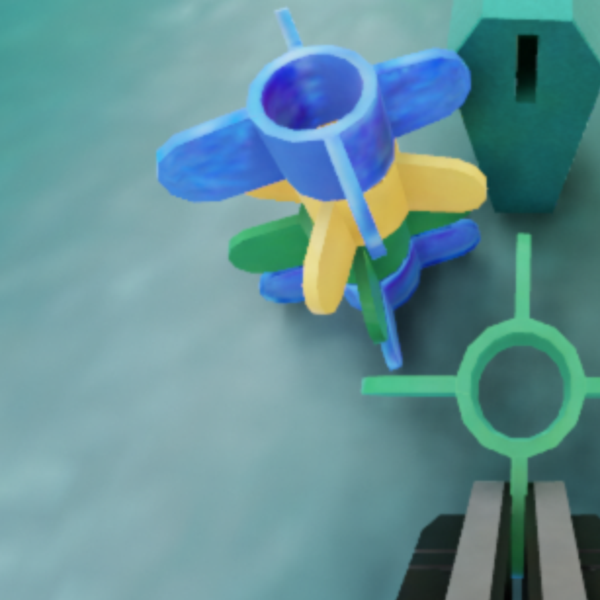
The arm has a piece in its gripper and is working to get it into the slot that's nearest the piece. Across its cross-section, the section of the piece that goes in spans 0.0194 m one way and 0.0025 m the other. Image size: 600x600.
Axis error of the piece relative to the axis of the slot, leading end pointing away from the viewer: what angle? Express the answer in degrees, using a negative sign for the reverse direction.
-10
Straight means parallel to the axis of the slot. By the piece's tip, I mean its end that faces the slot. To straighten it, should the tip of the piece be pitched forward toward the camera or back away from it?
The tip should be pitched back away from the camera.
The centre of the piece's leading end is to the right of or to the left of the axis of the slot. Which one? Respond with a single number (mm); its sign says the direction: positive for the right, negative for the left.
0.7
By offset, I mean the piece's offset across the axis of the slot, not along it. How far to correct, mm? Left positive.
0.7 mm
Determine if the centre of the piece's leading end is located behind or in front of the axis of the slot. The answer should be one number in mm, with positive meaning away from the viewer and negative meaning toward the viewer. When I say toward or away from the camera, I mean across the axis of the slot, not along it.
14.1
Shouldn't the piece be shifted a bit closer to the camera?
Yes
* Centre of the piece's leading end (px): [524, 237]
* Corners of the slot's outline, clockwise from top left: [515, 34], [538, 35], [535, 103], [515, 102]
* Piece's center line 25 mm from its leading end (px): [521, 368]
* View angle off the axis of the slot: 48 deg
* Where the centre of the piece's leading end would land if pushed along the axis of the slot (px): [528, 111]
